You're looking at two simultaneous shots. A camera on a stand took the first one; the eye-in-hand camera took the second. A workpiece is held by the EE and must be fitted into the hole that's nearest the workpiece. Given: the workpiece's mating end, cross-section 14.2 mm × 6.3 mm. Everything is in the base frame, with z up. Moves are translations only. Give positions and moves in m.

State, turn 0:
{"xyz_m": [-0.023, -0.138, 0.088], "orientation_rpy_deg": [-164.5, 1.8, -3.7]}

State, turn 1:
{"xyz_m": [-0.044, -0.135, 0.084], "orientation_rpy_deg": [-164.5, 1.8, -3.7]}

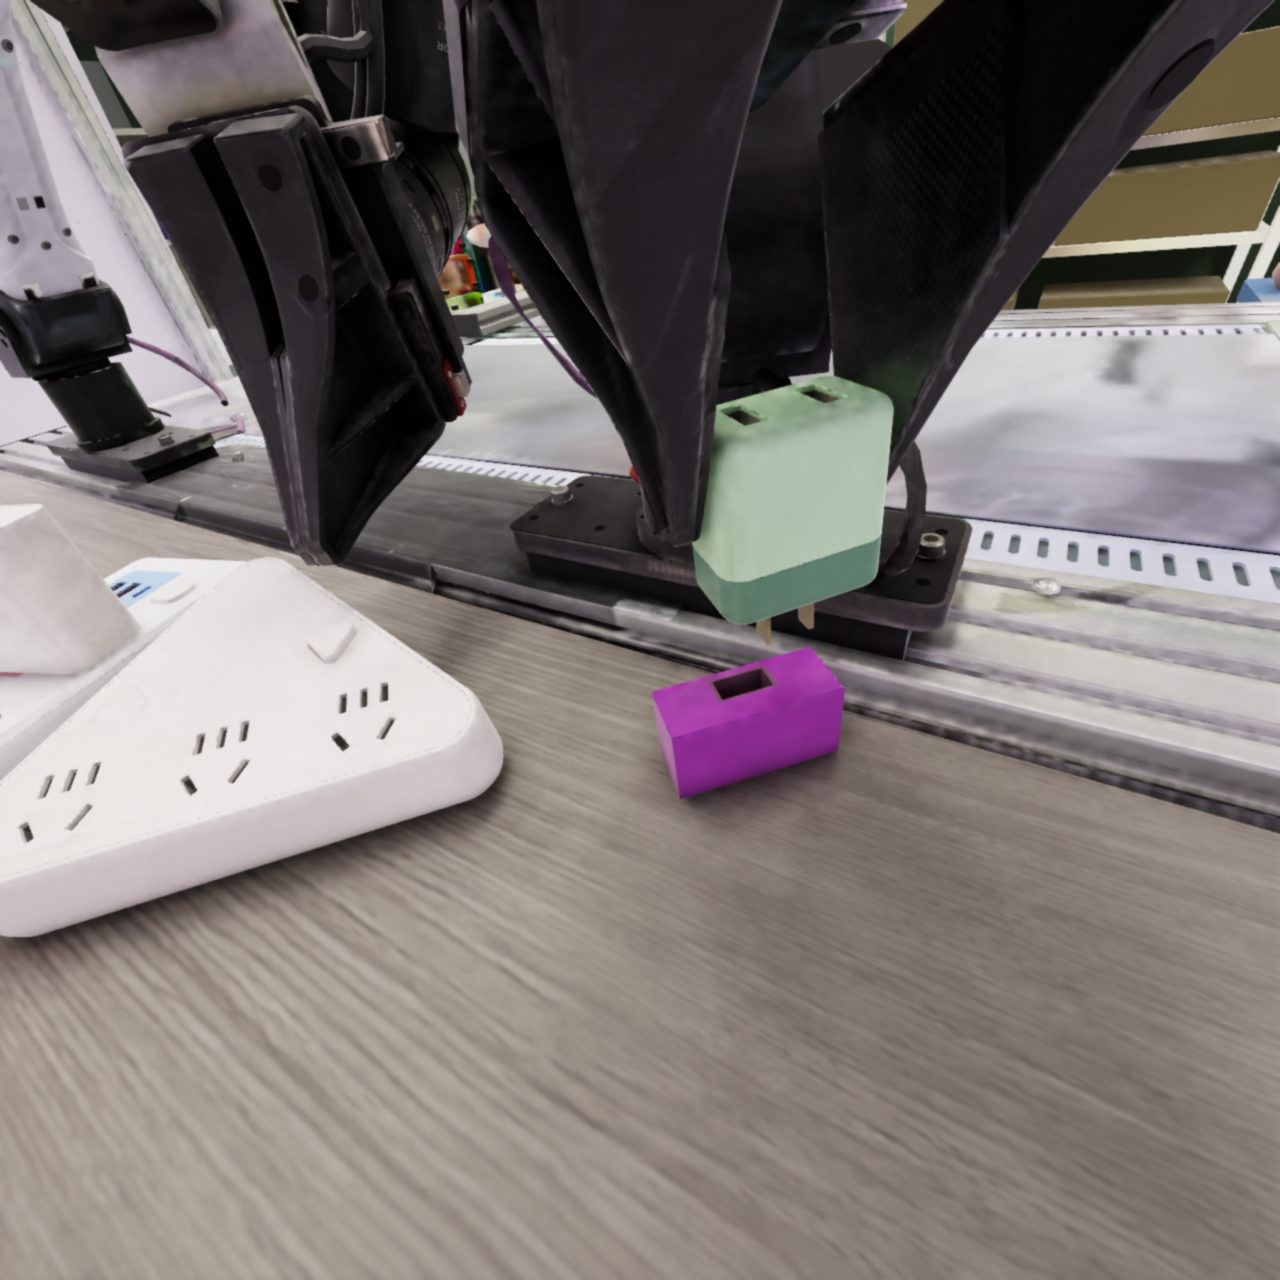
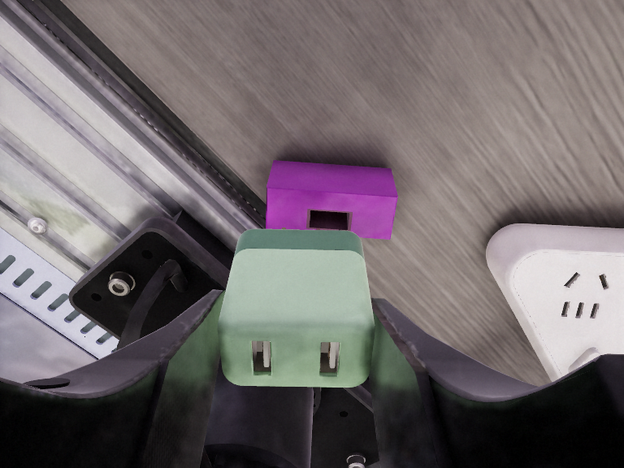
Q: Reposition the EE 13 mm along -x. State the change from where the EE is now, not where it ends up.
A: [-0.013, 0.000, 0.000]
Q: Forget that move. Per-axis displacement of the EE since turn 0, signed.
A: [-0.021, 0.003, -0.004]
